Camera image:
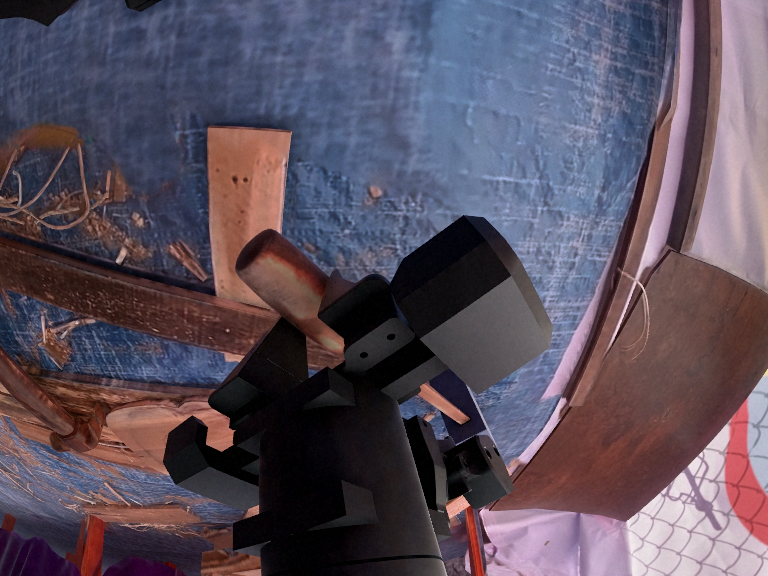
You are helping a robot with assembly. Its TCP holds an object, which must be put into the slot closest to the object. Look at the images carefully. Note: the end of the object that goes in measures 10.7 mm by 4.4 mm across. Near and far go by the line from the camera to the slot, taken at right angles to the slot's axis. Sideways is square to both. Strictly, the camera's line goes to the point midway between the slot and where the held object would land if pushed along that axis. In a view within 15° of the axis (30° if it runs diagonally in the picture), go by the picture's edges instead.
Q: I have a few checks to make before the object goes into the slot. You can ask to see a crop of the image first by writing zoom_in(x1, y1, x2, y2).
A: zoom_in(420, 360, 520, 460)
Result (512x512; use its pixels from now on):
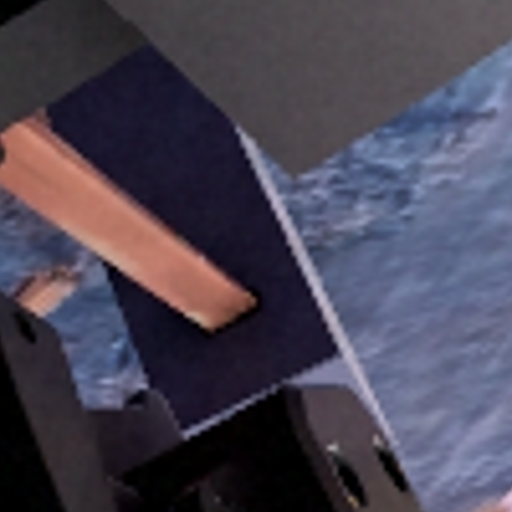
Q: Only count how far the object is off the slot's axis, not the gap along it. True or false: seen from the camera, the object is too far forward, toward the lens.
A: True
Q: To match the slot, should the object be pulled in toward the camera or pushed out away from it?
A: Pushed out
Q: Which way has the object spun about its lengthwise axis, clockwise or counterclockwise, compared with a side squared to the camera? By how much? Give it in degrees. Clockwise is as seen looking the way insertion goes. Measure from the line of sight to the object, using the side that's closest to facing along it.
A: 24° clockwise
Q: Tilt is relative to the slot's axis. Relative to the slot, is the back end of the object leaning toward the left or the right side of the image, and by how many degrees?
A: Toward the left side, 9 degrees
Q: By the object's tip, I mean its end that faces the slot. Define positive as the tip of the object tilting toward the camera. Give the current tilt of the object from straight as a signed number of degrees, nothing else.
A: -2
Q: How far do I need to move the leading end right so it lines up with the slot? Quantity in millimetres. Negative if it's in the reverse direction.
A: 0
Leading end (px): (234, 315)
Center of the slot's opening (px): (230, 312)
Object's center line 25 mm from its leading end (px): (177, 271)
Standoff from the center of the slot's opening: 2 mm
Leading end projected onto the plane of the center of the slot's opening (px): (237, 320)
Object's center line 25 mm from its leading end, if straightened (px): (193, 254)
